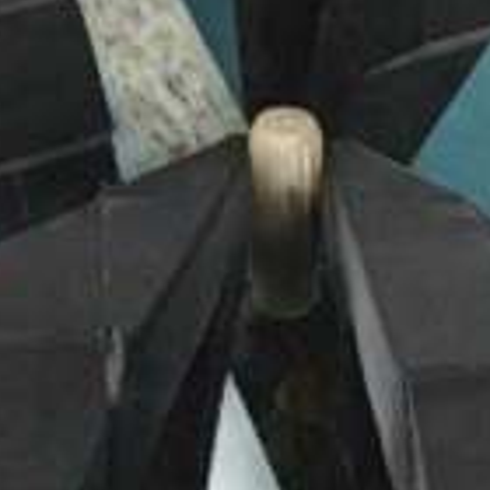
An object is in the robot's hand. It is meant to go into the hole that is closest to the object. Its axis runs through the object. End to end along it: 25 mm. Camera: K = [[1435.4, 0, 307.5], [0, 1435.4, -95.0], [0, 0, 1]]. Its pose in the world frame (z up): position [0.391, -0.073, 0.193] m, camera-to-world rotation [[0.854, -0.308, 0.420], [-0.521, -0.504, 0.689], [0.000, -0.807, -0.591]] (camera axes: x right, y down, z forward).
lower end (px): [285, 303]
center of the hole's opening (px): [312, 392]
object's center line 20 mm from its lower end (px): [285, 156]
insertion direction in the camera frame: [0.00, 0.81, 0.59]
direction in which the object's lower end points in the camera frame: [-0.01, 0.92, 0.39]
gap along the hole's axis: 3 mm
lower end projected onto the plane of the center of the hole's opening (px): [285, 320]

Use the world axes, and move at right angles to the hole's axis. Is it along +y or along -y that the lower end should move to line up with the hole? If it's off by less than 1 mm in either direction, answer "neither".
-y

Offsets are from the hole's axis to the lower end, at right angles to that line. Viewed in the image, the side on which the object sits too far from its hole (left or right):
Left

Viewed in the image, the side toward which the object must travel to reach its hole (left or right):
Right

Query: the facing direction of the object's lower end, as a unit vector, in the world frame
[-0.13, -0.19, -0.97]

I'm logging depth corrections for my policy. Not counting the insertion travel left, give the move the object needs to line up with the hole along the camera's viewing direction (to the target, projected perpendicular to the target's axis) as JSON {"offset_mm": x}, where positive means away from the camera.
{"offset_mm": -10}

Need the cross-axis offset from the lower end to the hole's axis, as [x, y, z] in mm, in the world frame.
[-2.3, -9.9, 0.0]

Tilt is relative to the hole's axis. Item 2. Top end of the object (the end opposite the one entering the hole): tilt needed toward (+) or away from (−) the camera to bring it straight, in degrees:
13°

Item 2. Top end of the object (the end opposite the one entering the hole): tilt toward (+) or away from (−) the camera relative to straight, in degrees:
-13°
